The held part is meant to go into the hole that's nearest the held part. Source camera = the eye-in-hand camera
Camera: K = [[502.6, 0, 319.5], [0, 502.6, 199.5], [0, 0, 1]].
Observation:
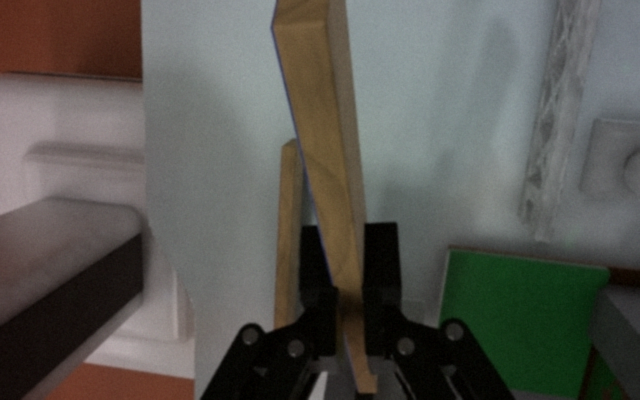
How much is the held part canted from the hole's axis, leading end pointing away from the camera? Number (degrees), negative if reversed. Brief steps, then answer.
Leading end at (368, 359)
50 mm back along its center line: (358, 300)
If it were straight, that would be at (376, 288)
The difference has a component of 14.0 px nearer to the camera
At about 3.0 px/mm, that's 14.0 / 3.0 = 4.7 mm
Its rear end leans asin(4.7 / 50) = 5° that way, so its leading end points further from the camera
Answer: 5
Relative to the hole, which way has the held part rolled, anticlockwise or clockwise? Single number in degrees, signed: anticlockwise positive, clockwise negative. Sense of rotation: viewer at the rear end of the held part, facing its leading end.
5
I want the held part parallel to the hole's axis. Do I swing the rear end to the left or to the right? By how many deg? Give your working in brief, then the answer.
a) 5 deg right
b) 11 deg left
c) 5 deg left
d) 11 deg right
Leading end at (368, 359)
50 mm back along its center line: (358, 300)
If it were straight, that would be at (376, 288)
The difference has a component of 15.8 px to the left
At about 3.46 px/mm, that's 15.8 / 3.46 = 4.6 mm
Its rear end leans asin(4.6 / 50) = 5° that way, so its leading end points to the right
Answer: a
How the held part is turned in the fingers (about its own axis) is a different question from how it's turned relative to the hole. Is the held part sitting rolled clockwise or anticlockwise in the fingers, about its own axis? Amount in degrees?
clockwise, 3 deg
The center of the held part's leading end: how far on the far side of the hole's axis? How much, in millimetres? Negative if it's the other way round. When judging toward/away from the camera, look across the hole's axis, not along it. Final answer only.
-0.1
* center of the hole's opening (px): (366, 370)
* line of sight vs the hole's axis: 23 deg
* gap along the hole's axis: 10.2 mm
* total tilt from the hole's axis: 8 deg
